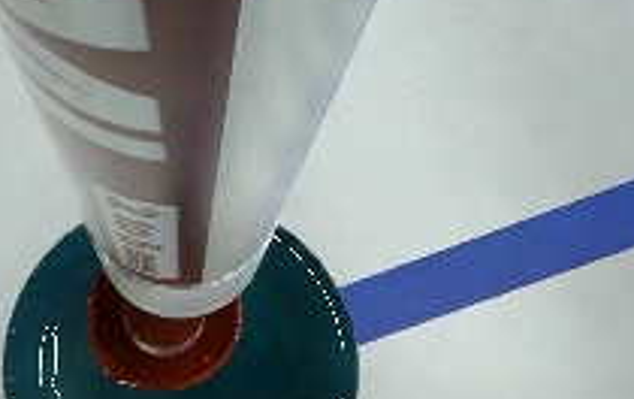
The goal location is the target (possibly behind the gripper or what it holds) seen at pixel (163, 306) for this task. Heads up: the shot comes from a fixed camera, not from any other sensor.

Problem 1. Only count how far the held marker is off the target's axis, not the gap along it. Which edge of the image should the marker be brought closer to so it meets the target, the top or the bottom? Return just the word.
bottom
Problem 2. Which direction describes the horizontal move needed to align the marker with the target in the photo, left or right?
Left
